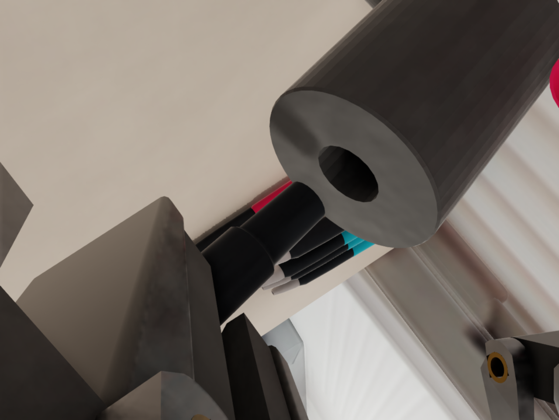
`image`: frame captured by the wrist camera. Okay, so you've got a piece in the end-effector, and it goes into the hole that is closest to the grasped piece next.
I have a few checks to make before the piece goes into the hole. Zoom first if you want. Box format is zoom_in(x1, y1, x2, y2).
zoom_in(200, 90, 460, 350)
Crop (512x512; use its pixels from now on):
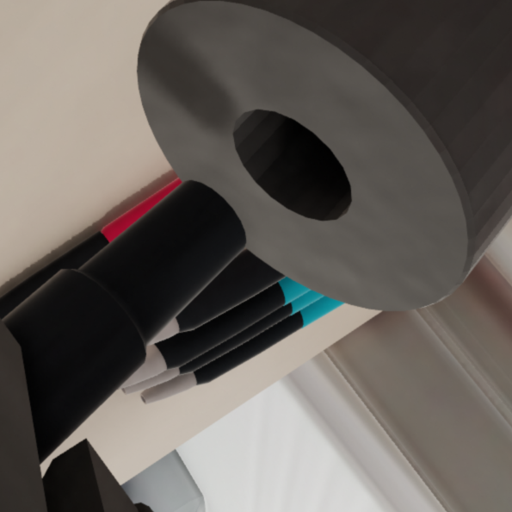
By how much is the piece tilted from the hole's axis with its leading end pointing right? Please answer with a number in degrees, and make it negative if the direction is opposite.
5
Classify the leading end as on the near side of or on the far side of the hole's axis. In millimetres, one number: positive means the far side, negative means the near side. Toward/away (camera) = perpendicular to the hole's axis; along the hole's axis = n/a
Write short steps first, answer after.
Leading end at (211, 217), hole at (290, 166)
Gap along the axis ≈ 8.1 mm
Pushed straight in, it lands at (265, 158)
Its miss has a component of 10.8 px to the far side
Scale that way ≈ 5.85 px/mm
Offset = 10.8 / 5.85 = 1.8 mm
Final answer: 1.8
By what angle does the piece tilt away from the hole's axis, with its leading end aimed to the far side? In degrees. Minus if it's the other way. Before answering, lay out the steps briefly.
Leading end at (211, 217)
20 mm back along its center line: (48, 364)
If it were straight, that would be at (62, 379)
The difference has a component of 0.5 px to the near side
At about 3.74 px/mm, that's 0.5 / 3.74 = 0.1 mm
Its rear end leans asin(0.1 / 20) = 0° that way
Final answer: 0
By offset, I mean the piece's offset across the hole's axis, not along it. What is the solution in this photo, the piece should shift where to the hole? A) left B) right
B
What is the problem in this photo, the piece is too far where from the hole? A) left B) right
A
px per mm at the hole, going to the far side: 5.9
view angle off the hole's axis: 58°
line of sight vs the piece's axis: 62°
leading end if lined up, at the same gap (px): (236, 226)
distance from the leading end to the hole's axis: 2.8 mm
